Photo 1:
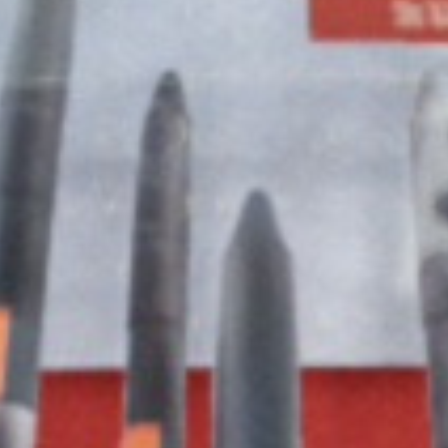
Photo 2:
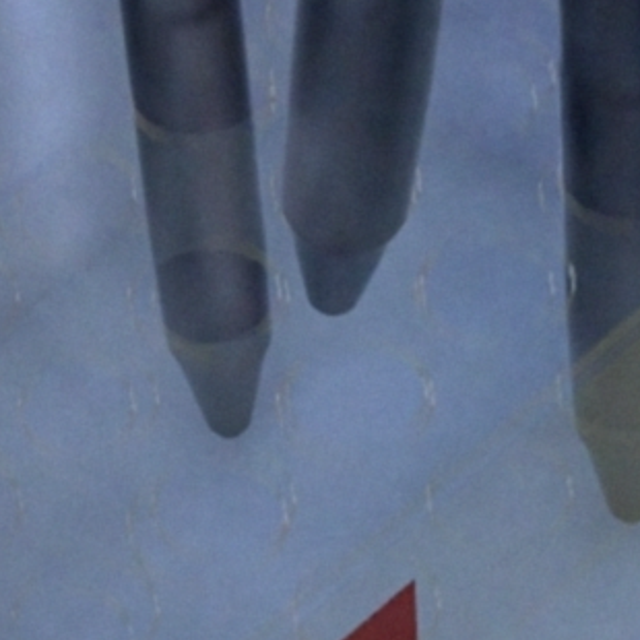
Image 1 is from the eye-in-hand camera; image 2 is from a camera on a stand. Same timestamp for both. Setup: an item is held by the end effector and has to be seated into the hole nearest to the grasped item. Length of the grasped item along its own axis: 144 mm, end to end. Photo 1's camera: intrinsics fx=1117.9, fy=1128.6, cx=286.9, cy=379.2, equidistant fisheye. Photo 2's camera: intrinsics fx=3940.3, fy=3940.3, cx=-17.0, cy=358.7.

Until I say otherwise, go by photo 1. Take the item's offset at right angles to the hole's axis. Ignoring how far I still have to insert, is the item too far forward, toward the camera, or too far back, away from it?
It's too far back.
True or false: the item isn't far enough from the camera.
False
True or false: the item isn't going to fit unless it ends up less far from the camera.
True
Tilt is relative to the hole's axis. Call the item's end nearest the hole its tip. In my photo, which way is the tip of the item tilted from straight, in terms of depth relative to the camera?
Away from the camera
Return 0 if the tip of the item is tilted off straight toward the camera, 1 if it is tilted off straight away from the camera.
1
